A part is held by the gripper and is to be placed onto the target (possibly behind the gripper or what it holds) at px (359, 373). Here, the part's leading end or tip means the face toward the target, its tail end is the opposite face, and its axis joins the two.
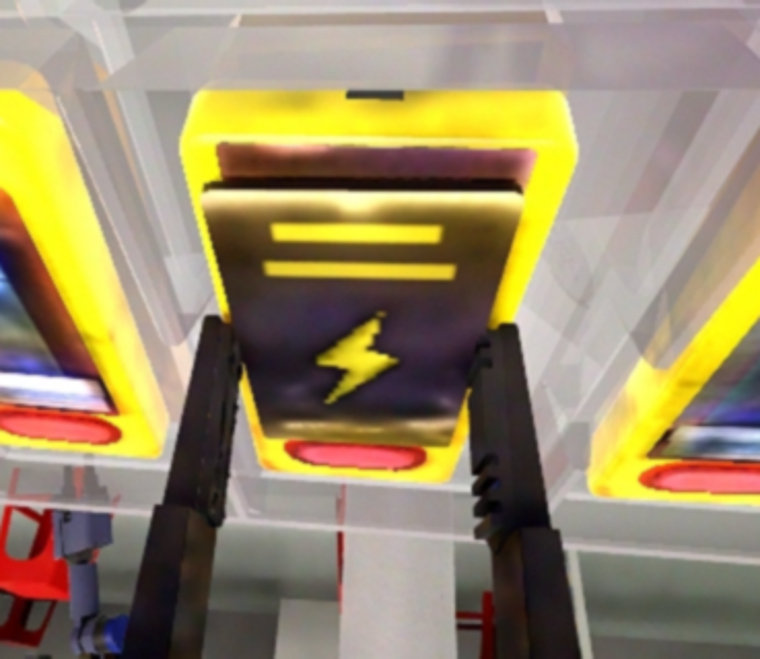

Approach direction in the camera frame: [0.10, -0.82, 0.56]

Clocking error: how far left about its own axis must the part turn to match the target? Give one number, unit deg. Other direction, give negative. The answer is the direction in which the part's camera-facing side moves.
-1.1
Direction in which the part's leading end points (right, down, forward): [0.09, -0.83, 0.56]

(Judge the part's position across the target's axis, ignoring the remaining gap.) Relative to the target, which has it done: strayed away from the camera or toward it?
toward

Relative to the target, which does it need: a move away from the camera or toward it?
away
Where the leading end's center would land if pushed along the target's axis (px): (356, 338)
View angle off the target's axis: 59.4°
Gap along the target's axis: 1.5 mm
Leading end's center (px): (356, 344)

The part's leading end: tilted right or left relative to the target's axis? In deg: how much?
Left, 0.6°
